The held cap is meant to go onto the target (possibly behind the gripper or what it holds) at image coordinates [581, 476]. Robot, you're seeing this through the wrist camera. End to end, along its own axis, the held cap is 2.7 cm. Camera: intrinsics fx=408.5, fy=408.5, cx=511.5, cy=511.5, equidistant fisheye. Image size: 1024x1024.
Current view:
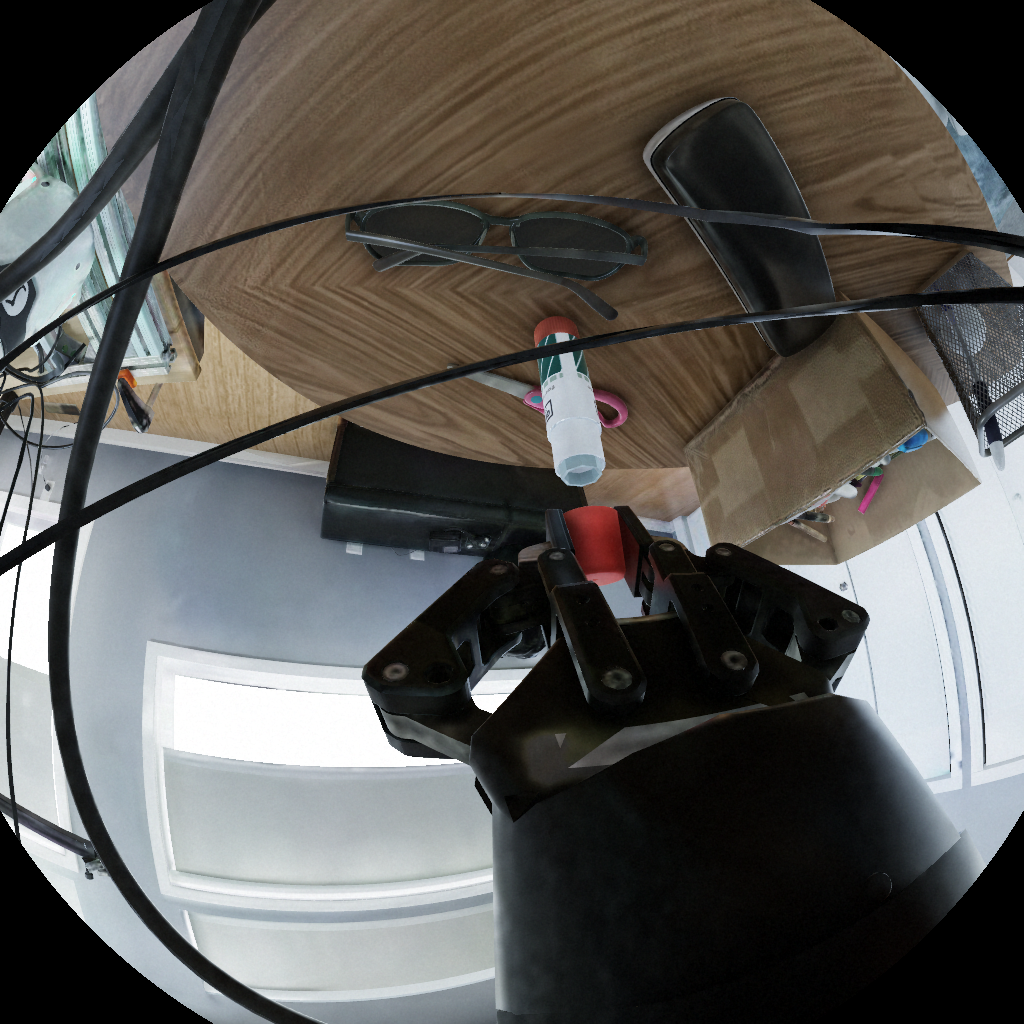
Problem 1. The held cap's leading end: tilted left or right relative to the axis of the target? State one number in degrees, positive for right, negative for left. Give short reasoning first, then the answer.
Leading end at (587, 518)
20 mm back along its center line: (593, 564)
If it were straight, that would be at (593, 564)
The difference has a component of 0.3 px left
At about 2.49 px/mm, that's 0.3 / 2.49 = 0.1 mm
Its tail end leans asin(0.1 / 20) = 0° that way
Answer: 0

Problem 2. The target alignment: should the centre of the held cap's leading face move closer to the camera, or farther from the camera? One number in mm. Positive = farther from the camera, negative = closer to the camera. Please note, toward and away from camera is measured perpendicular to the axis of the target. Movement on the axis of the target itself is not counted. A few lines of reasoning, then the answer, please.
Leading end at (587, 518), target at (581, 476)
Gap along the axis ≈ 22.9 mm
Pushed straight on, it lands at (580, 472)
Its miss has a component of 4.4 px closer to the camera
Scale that way ≈ 1.13 px/mm
Offset = 4.4 / 1.13 = 3.9 mm
Answer: +3.9
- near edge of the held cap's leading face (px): (585, 506)
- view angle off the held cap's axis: 68°
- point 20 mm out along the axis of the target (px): (587, 516)
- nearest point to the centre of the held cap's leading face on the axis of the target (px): (588, 522)
